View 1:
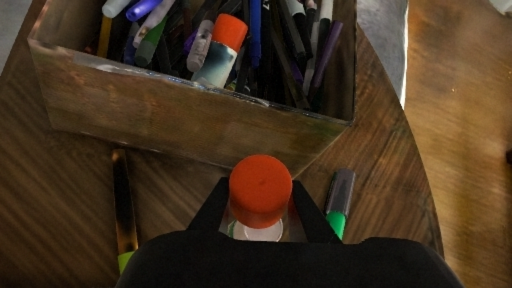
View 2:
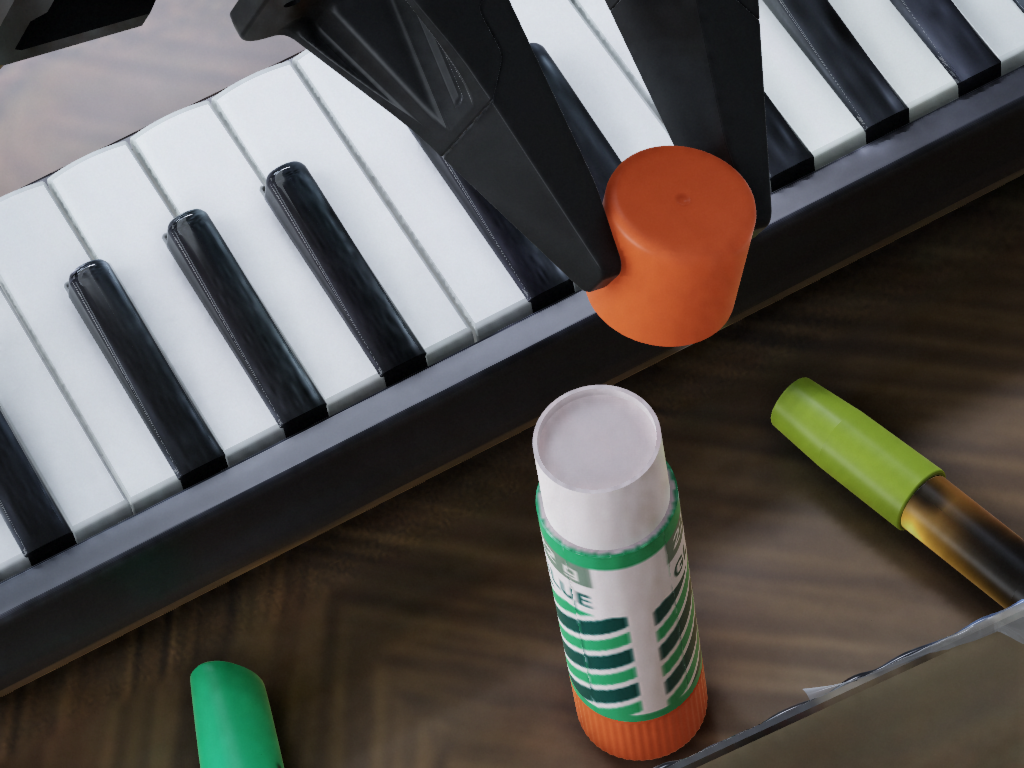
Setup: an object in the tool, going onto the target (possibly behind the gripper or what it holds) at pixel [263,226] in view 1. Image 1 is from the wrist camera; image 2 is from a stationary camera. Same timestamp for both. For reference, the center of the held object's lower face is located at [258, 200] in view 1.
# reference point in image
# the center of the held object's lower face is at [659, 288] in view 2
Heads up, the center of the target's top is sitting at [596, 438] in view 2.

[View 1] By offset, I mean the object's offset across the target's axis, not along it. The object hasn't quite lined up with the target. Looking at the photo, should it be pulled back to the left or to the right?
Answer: It should be pulled back to the right.

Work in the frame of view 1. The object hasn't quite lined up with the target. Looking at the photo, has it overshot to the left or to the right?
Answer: It has overshot to the left.

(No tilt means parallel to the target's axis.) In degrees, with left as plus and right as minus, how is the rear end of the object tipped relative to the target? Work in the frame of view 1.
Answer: +15°

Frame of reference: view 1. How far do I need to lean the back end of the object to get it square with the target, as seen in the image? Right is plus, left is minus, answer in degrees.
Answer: 15°

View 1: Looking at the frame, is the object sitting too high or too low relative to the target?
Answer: Too high

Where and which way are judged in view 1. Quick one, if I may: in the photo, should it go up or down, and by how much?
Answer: Down, 2.4 mm

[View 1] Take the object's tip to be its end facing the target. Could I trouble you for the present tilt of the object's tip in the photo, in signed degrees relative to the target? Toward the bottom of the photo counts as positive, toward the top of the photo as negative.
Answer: +2°
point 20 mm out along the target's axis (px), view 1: [276, 217]
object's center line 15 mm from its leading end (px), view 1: [259, 189]
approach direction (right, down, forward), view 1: [-0.30, 0.40, 0.86]
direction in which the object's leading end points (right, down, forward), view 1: [-0.05, 0.46, 0.89]
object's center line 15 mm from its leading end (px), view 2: [674, 231]
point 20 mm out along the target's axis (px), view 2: [586, 376]
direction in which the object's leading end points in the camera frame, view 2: [-0.14, 0.62, 0.77]
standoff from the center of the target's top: 37.1 mm
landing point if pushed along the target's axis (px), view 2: [676, 408]
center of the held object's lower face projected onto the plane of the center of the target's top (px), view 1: [236, 219]

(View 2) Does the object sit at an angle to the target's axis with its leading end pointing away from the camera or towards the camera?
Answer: towards

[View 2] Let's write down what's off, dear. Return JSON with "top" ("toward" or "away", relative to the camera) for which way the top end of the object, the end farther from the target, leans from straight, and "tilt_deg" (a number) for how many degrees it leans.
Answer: {"top": "away", "tilt_deg": 4}
